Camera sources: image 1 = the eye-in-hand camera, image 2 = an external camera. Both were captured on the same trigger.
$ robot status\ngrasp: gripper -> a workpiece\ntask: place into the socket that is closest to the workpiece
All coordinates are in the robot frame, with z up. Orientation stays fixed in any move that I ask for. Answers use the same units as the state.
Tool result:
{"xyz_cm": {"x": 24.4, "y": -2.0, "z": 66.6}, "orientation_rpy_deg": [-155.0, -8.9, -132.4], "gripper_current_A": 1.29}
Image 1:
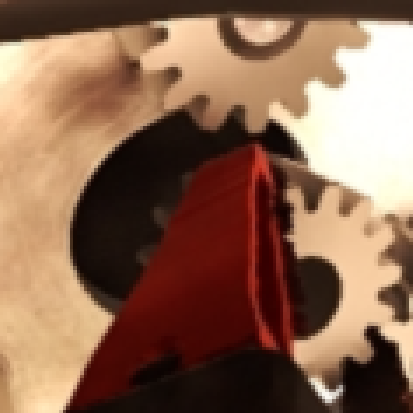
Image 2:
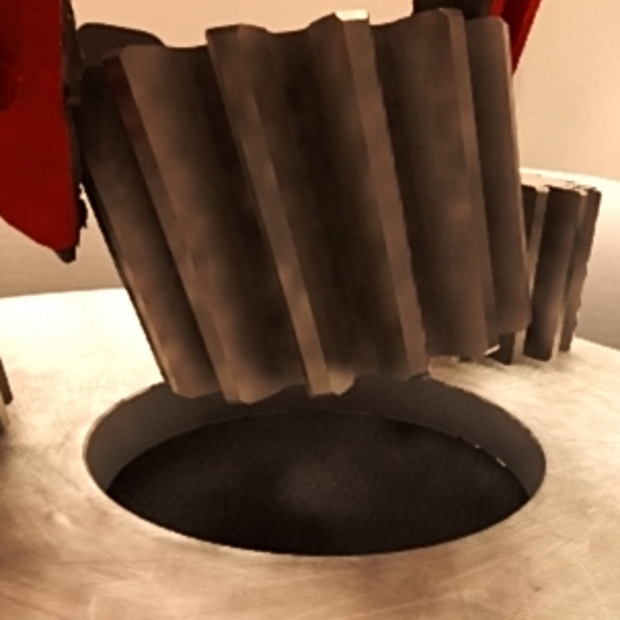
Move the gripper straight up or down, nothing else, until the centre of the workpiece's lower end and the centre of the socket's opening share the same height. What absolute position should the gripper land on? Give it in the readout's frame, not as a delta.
{"x": 24.4, "y": -2.0, "z": 65.6}
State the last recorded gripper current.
1.29 A
